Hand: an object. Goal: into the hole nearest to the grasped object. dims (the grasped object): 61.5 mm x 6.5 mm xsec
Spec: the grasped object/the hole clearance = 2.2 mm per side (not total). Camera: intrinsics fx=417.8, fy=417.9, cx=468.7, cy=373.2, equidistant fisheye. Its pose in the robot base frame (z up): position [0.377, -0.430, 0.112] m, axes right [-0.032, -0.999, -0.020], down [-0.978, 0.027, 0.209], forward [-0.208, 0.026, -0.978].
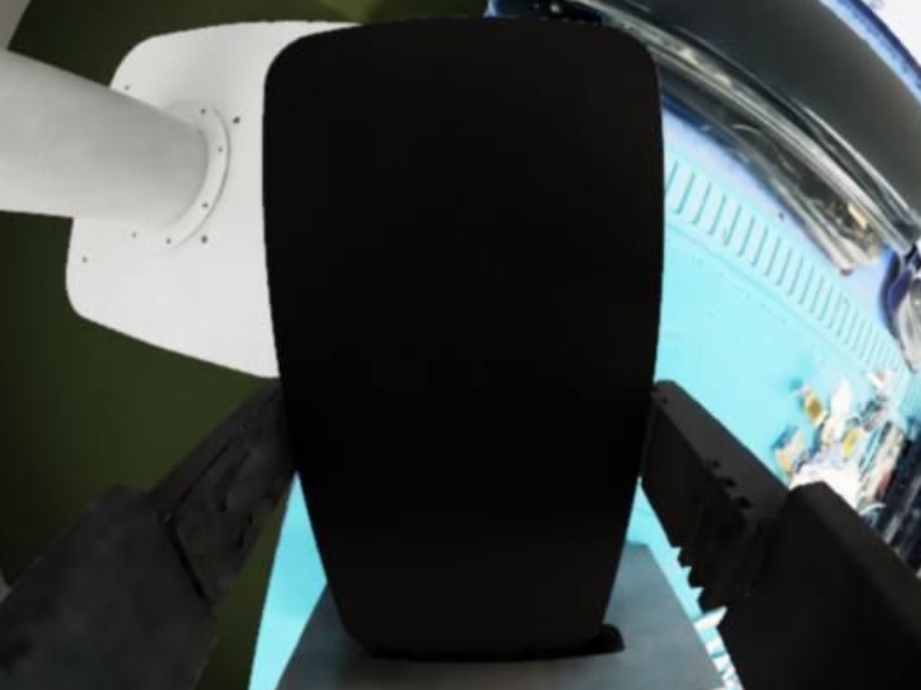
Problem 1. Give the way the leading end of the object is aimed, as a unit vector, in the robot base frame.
[-0.99, 0.02, -0.10]
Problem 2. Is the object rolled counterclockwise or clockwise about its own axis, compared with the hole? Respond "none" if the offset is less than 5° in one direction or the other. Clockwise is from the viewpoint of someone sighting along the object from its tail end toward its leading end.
none
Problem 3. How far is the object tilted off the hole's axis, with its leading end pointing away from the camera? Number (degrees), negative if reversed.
6
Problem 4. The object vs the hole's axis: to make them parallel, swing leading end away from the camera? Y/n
no
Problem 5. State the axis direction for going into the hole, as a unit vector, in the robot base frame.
[-1.00, 0.00, 0.00]
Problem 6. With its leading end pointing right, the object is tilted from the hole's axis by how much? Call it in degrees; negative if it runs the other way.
-1
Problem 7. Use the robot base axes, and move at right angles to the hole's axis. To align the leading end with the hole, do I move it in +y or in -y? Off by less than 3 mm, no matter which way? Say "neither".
-y
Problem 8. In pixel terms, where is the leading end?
[472, 644]
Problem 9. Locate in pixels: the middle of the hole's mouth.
[492, 646]
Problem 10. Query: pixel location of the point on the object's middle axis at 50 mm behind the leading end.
[468, 479]
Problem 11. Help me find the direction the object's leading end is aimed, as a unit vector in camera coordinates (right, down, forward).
[0.02, 0.95, 0.31]
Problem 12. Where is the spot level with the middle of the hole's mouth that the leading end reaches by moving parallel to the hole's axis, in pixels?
[472, 648]
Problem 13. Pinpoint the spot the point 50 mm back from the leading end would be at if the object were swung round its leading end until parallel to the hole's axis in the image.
[464, 465]
